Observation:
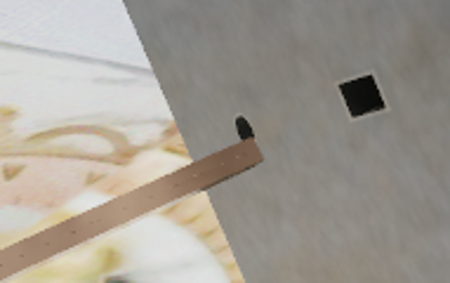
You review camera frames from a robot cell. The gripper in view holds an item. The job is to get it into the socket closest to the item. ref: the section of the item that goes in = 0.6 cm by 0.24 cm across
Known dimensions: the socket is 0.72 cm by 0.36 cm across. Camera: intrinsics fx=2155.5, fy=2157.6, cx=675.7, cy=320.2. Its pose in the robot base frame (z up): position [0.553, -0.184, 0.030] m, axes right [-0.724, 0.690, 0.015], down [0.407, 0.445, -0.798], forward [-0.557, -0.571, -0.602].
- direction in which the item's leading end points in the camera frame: [0.73, -0.43, 0.54]
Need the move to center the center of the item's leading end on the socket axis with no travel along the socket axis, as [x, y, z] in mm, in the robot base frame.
[0.0, 0.0, 0.9]
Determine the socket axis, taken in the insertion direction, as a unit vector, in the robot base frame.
[-1.00, 0.00, 0.00]
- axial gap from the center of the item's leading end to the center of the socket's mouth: 13.1 mm
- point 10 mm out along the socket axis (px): (278,132)
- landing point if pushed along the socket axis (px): (362,104)
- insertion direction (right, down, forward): [0.72, -0.41, 0.56]
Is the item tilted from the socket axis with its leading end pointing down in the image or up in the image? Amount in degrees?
up, 1.1°
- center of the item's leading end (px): (252,152)
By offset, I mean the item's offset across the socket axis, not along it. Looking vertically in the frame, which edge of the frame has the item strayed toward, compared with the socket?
The bottom edge
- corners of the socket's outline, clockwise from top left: (338,84), (372,74), (386,108), (352,118)
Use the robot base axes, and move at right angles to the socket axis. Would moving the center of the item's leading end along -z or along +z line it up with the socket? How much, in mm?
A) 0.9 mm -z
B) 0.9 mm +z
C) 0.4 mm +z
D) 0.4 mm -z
B
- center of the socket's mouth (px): (362,96)
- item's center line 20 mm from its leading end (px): (69,236)
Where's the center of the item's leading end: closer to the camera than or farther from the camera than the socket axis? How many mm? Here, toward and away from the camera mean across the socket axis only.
farther, 0.5 mm
